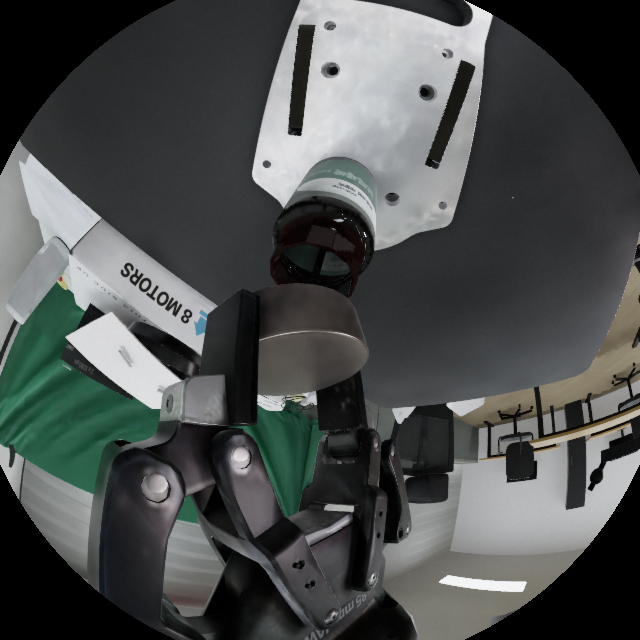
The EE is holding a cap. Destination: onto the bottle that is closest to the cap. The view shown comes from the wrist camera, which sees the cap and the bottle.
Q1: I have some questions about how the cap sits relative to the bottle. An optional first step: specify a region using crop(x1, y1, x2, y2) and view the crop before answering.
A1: crop(120, 100, 450, 430)
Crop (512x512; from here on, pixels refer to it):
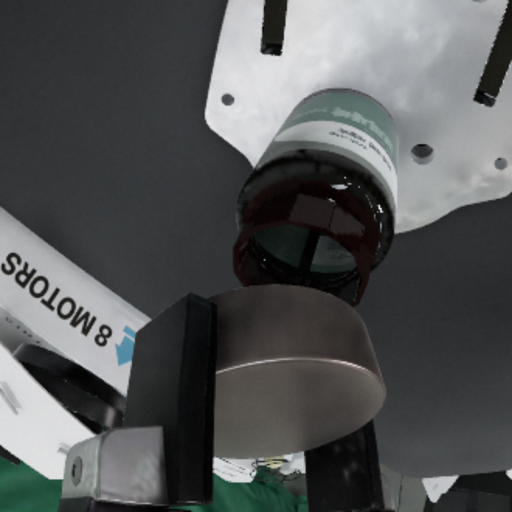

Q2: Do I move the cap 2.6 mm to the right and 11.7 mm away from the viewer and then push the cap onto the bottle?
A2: No. Tilt the cap's rear end 21 deg to the left and 6 deg away from the viewer, pivoting on its leading end. Then make that move, and guide it straight on.

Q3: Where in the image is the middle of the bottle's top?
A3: (297, 275)

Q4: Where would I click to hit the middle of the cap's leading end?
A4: (263, 358)

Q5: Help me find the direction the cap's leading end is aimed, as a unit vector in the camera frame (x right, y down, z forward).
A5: [-0.18, -0.81, 0.56]

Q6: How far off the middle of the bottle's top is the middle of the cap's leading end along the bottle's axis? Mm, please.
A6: 41.1 mm

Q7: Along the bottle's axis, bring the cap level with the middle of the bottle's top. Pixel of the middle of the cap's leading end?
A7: (297, 250)

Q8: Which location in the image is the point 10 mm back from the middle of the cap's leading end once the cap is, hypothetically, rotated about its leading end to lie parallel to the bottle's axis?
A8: (252, 392)
